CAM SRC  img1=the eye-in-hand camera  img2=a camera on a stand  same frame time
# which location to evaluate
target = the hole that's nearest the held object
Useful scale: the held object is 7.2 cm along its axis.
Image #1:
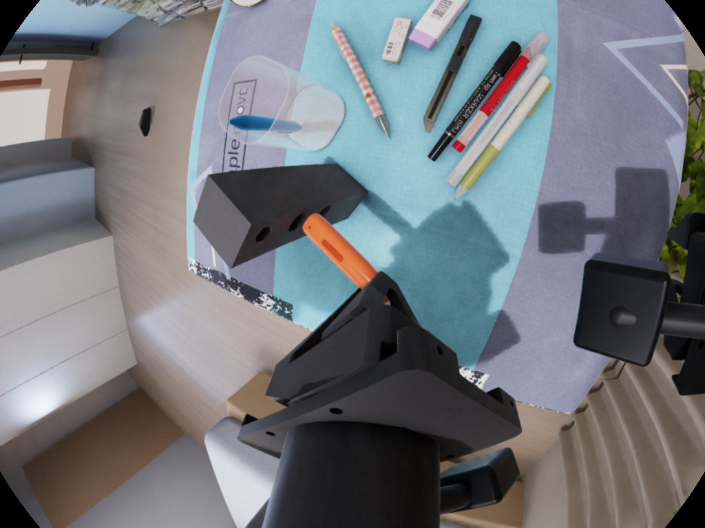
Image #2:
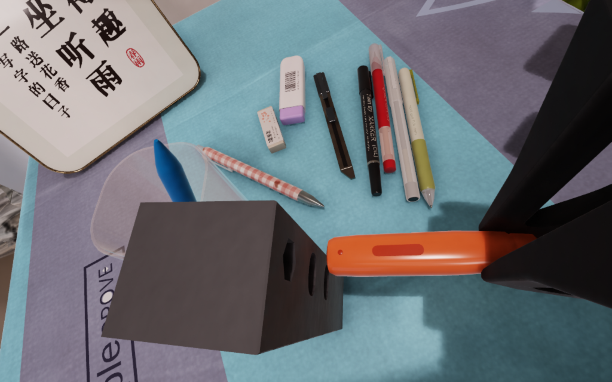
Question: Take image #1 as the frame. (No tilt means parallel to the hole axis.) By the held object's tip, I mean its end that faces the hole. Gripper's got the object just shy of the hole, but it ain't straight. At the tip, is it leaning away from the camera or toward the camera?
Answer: Away

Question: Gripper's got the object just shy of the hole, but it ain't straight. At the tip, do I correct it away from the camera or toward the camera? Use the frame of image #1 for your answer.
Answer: Toward

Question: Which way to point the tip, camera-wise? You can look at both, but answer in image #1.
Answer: Toward the camera.

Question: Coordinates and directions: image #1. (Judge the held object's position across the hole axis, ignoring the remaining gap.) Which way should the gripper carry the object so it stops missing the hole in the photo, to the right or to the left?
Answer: It should carry it to the left.

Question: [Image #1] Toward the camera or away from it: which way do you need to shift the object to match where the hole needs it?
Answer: Away

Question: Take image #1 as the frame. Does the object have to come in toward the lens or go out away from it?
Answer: out

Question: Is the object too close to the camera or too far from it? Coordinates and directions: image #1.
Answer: Too close
